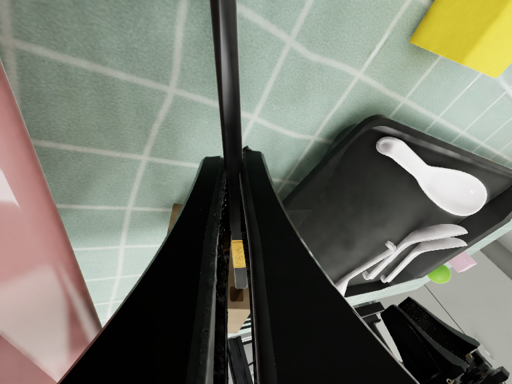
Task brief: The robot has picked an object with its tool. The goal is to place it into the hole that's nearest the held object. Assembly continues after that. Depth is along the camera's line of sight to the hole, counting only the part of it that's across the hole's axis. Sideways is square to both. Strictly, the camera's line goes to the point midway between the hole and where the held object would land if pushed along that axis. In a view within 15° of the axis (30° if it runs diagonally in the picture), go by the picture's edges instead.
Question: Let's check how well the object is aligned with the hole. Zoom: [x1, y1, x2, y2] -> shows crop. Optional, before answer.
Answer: [190, 240, 290, 340]
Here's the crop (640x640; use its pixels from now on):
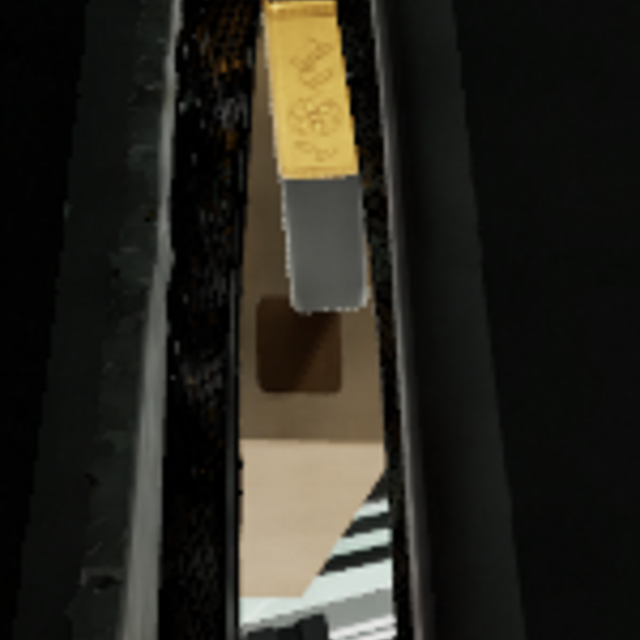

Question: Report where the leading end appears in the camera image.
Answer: [329, 274]

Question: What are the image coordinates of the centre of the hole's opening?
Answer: [299, 344]

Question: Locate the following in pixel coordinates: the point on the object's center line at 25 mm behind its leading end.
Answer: [315, 70]

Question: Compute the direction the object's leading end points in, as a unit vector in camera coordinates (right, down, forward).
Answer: [-0.01, 0.76, 0.65]

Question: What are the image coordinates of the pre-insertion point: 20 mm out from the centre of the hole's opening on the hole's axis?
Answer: [363, 214]

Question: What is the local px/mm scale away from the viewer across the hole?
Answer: 12.4

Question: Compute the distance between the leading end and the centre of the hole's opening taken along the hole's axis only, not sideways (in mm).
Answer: 9.9 mm

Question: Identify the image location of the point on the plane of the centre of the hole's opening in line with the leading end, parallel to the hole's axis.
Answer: [299, 335]

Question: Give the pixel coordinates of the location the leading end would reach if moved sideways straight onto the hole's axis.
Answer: [328, 283]

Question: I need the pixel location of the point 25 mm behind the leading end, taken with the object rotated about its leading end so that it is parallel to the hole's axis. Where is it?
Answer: [421, 85]

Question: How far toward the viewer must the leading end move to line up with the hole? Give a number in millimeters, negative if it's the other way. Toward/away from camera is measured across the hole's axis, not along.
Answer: 0.7

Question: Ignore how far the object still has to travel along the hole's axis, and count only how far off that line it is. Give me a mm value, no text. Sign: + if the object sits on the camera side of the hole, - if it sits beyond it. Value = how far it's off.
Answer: -0.7

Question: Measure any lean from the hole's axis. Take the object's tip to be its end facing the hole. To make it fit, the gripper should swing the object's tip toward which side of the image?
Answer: Left

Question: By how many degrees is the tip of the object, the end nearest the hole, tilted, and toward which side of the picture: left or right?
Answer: 15° to the right
